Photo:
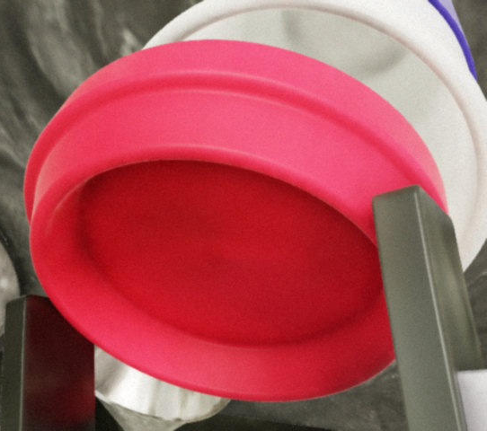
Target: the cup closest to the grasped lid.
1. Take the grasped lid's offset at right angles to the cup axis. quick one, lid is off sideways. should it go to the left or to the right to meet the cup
to the right

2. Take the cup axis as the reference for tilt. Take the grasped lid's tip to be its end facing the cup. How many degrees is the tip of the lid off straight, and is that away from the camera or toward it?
8.4°, toward the camera

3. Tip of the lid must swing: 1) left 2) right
2

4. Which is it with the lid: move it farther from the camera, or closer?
Move it closer to the camera, 7 mm.

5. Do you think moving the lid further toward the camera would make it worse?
No
